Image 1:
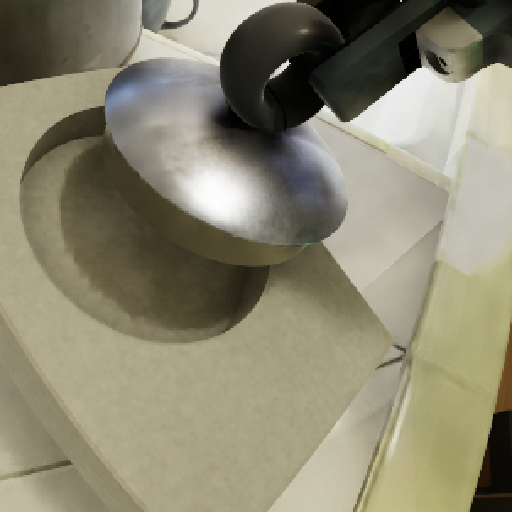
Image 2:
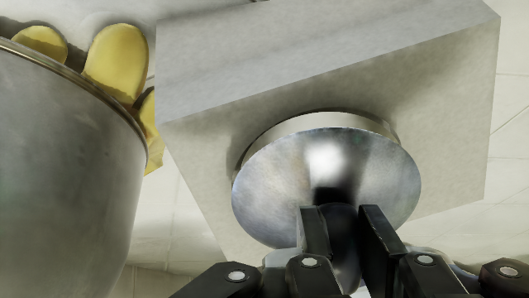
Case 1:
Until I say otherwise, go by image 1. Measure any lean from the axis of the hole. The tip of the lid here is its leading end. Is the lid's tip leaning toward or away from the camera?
It's leaning toward the camera.
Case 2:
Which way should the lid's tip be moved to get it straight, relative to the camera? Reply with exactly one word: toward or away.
away
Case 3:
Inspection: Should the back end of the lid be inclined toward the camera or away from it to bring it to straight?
The back end should be inclined 5° toward the camera.
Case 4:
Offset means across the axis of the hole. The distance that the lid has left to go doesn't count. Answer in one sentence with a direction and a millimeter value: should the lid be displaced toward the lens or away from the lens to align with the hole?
It should be displaced 14 mm toward the lens.
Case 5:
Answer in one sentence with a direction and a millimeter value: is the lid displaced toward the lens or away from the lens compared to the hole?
It is displaced 14 mm away from the lens.
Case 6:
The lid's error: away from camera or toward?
Away from the camera.
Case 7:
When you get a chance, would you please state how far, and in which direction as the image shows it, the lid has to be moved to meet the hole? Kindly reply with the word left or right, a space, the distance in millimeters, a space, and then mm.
left 6 mm
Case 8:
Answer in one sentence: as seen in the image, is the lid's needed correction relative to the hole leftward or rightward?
Its needed correction is leftward.
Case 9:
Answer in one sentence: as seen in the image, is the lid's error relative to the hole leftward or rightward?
Its error is rightward.
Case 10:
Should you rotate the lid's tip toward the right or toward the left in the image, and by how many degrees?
Toward the left, 7°
